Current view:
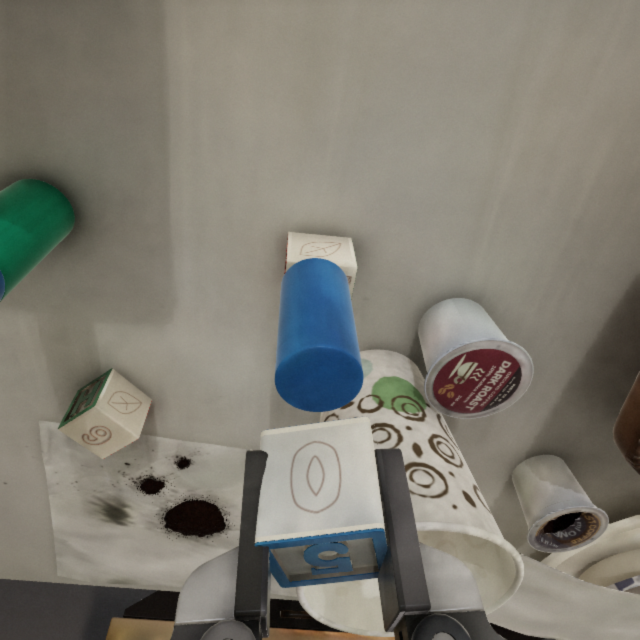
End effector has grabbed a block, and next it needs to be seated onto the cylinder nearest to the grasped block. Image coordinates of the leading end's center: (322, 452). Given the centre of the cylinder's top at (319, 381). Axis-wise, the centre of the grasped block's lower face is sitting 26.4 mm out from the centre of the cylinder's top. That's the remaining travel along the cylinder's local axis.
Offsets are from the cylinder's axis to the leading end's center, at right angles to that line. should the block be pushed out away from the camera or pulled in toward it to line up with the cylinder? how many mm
pulled in toward the camera, 3 mm

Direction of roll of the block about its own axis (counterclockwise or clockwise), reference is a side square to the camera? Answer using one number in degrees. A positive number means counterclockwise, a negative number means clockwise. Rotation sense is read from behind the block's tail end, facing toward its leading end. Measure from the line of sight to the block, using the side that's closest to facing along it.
8

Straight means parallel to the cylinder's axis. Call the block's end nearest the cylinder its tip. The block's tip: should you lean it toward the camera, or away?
away

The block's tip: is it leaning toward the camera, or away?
toward

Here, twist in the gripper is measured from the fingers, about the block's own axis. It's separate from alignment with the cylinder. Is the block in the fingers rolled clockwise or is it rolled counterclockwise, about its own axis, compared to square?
Counterclockwise

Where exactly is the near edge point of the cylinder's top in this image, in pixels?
(317, 346)

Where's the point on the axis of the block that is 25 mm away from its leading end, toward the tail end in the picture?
(327, 543)

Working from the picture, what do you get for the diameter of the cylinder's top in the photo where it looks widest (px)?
90 px

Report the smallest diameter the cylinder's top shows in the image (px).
66 px

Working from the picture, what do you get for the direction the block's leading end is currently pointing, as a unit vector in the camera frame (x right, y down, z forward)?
[-0.04, -0.69, 0.72]

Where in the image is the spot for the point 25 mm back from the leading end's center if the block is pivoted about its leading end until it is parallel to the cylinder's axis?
(326, 535)

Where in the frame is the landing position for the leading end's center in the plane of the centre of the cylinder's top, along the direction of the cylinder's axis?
(319, 388)
